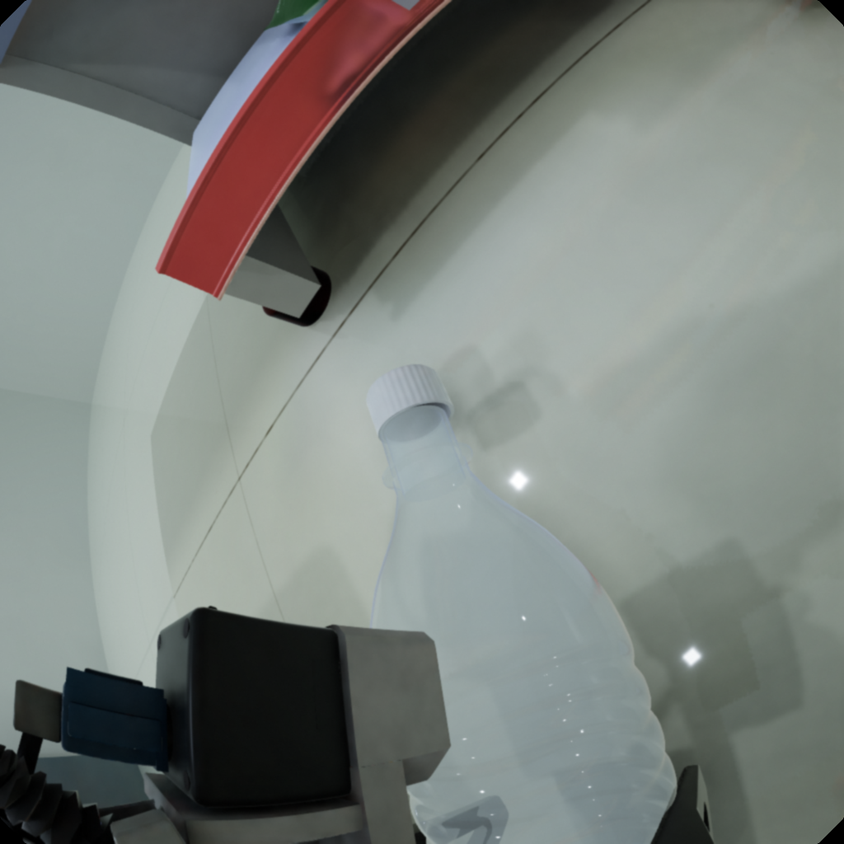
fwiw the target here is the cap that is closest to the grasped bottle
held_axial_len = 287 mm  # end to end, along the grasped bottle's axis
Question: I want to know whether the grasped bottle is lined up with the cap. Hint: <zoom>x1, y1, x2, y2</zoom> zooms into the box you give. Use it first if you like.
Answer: <zoom>230, 360, 600, 730</zoom>
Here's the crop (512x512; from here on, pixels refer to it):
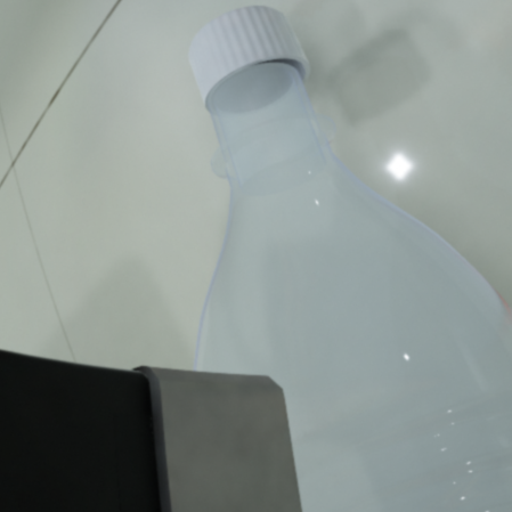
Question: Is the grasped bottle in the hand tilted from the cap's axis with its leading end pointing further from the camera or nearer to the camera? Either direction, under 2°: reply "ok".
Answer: Further
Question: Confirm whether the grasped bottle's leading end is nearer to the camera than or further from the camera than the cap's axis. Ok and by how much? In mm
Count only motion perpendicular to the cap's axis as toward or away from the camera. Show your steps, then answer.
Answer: Leading end at [253, 90], cap at [258, 88]
Gap along the axis ≈ 1.9 mm
Pushed straight in, it lands at [251, 84]
Its miss has a component of 5.9 px nearer to the camera
Scale that way ≈ 1.64 px/mm
Offset = 5.9 / 1.64 = 3.6 mm
Answer: 3.6 mm nearer
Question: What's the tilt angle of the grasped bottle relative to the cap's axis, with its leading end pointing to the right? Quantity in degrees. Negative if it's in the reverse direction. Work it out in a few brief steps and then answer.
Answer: Leading end at [253, 90]
50 mm back along its center line: [318, 274]
If it were straight, that would be at [327, 271]
The difference has a component of 9.2 px to the left
At about 4.37 px/mm, that's 9.2 / 4.37 = 2.1 mm
Its back end leans asin(2.1 / 50) = 2° that way, so its leading end points to the right
Answer: 2
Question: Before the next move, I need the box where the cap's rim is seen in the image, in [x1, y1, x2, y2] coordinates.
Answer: [209, 58, 305, 114]
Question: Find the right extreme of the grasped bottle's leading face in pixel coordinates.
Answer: [298, 74]
